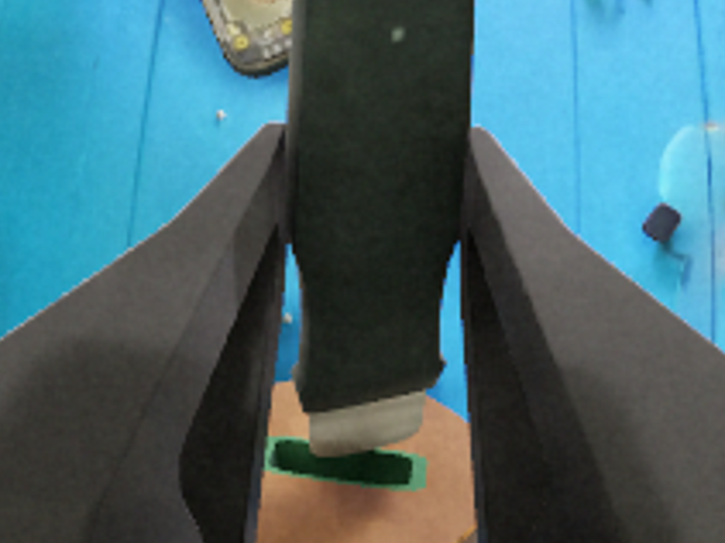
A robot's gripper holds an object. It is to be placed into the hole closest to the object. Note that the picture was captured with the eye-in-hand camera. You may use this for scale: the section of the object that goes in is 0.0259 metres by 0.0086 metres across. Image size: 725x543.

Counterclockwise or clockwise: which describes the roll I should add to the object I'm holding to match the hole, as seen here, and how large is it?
Clockwise, 26°.

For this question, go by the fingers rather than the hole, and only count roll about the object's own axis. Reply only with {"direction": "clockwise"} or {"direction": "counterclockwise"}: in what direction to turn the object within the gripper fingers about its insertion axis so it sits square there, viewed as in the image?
{"direction": "clockwise"}

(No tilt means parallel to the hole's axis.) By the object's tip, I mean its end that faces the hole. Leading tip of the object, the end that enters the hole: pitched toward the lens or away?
Away

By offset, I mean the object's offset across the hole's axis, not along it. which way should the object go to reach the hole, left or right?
left

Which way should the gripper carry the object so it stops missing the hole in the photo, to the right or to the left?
It should carry it to the left.
